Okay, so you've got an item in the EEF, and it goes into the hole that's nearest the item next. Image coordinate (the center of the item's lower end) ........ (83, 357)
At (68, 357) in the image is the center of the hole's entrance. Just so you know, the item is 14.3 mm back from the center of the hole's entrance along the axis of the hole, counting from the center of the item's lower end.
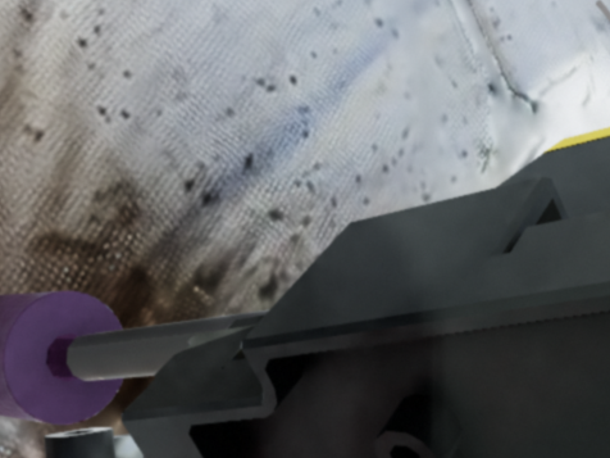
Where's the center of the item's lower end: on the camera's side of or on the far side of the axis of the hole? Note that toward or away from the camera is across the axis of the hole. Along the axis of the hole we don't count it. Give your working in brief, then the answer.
Leading end at (83, 357), hole at (68, 357)
Gap along the axis ≈ 14.3 mm
Pushed straight in, it lands at (58, 356)
Its miss has a component of 10.1 px towards the camera
Scale that way ≈ 3.51 px/mm
Offset = 10.1 / 3.51 = 2.9 mm
=> Camera's side
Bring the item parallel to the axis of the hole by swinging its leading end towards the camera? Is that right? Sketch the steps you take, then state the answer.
Leading end at (83, 357)
30 mm back along its center line: (154, 351)
If it were straight, that would be at (142, 360)
The difference has a component of 12.2 px away from the camera
At about 3.75 px/mm, that's 12.2 / 3.75 = 3.3 mm
Its tail end leans asin(3.3 / 30) = 6° that way, so its leading end points towards the camera
=> No
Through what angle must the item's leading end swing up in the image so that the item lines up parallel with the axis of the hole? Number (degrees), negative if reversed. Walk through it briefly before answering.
Leading end at (83, 357)
30 mm back along its center line: (154, 351)
If it were straight, that would be at (142, 360)
The difference has a component of 9.6 px up in the image
At about 4.28 px/mm, that's 9.6 / 4.28 = 2.2 mm
Its tail end leans asin(2.2 / 30) = 4° that way, so its leading end points down in the image
=> 4
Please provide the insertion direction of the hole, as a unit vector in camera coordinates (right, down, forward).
[-0.67, 0.07, 0.74]
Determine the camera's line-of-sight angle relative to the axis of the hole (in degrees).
26°
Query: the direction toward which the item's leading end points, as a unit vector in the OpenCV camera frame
[-0.74, 0.13, 0.65]
